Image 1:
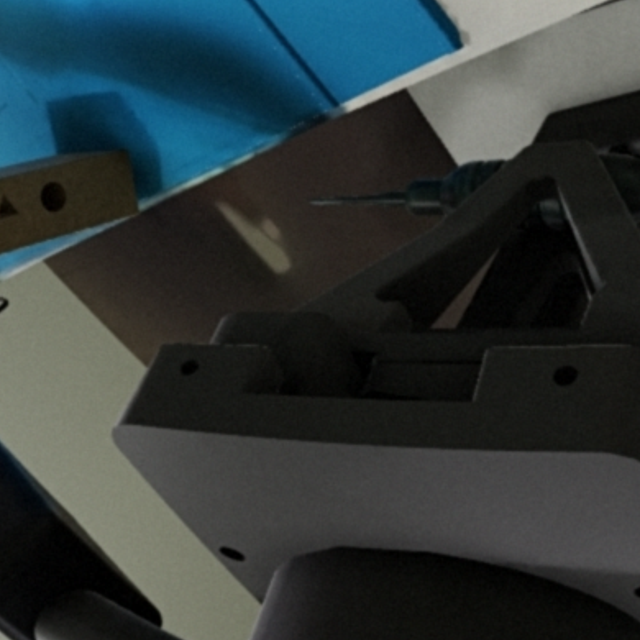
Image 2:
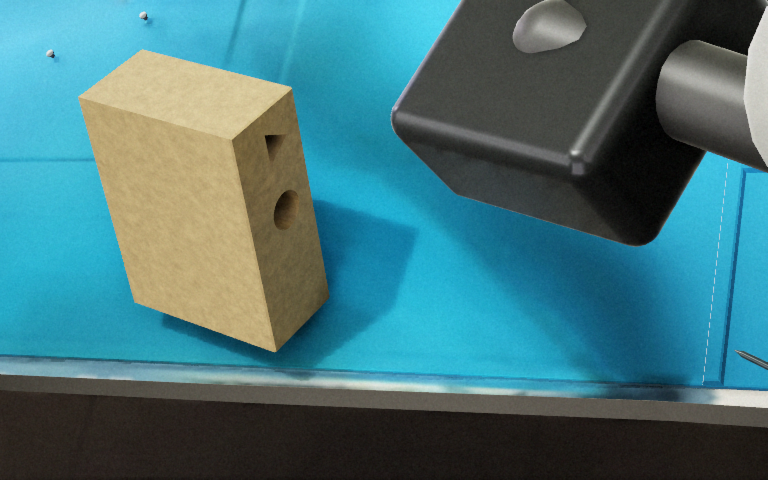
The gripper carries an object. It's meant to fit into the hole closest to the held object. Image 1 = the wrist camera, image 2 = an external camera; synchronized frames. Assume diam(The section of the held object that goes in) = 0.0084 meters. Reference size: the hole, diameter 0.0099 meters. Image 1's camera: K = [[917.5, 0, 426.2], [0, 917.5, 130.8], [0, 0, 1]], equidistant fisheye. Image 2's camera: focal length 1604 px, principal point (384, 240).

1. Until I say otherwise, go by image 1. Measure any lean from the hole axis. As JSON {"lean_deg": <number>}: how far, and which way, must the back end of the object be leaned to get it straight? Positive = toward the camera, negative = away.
{"lean_deg": 11}
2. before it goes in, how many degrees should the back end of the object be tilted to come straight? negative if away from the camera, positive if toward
+11°
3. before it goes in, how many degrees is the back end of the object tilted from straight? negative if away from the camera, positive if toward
-11°
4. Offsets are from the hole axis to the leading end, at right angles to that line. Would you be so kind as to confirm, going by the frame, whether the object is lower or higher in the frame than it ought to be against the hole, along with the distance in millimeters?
Lower, 2.3 mm
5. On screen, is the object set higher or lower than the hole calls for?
lower
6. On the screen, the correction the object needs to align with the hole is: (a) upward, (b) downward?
(a) upward
